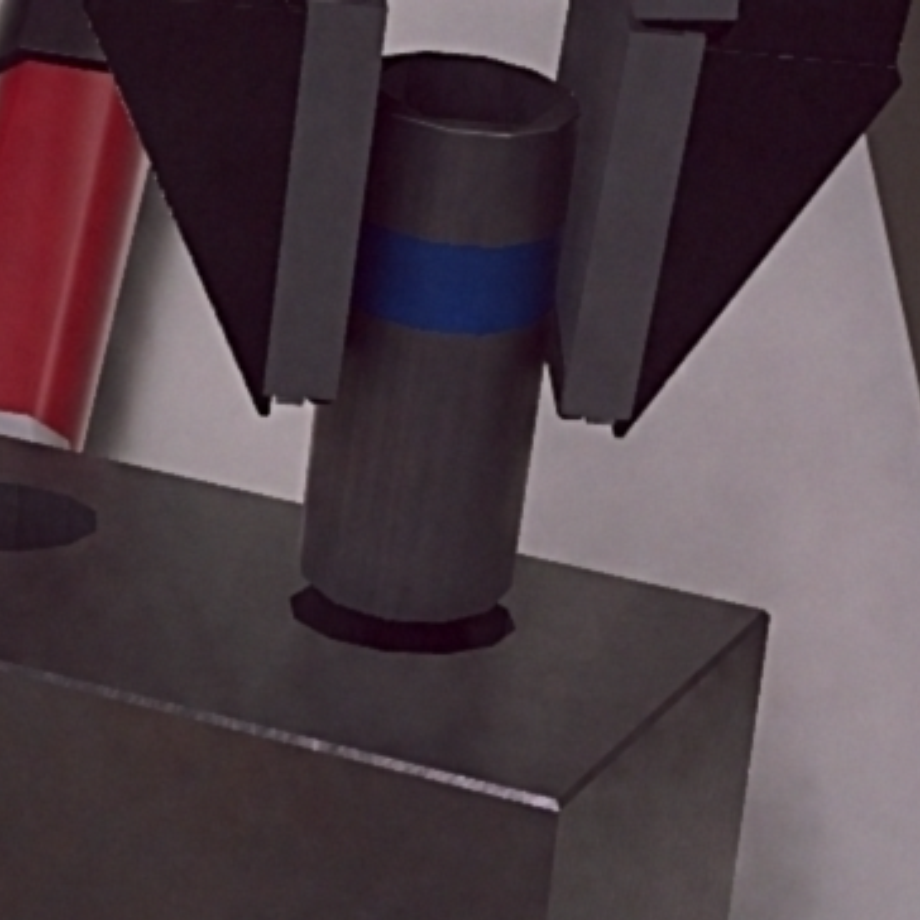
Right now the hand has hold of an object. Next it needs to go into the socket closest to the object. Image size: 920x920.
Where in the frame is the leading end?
(404, 571)
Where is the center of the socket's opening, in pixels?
(402, 613)
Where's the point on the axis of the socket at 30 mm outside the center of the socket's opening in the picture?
(434, 290)
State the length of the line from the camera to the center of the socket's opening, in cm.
28.7 cm
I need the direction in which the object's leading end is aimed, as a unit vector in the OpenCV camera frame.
[-0.15, 0.87, 0.47]
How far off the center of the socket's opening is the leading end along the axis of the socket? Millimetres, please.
3.2 mm
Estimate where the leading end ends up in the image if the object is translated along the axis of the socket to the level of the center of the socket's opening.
(401, 603)
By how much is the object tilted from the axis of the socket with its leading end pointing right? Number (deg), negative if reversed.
-2
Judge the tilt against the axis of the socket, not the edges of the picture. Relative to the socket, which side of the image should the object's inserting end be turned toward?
Right
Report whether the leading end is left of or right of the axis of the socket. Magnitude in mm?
Left, 0.2 mm
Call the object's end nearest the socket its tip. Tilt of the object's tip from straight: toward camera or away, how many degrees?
Away, 9°
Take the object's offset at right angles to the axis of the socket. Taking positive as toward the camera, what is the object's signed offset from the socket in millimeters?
-2.5 mm
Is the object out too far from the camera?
Yes
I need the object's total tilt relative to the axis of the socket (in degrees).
9 degrees
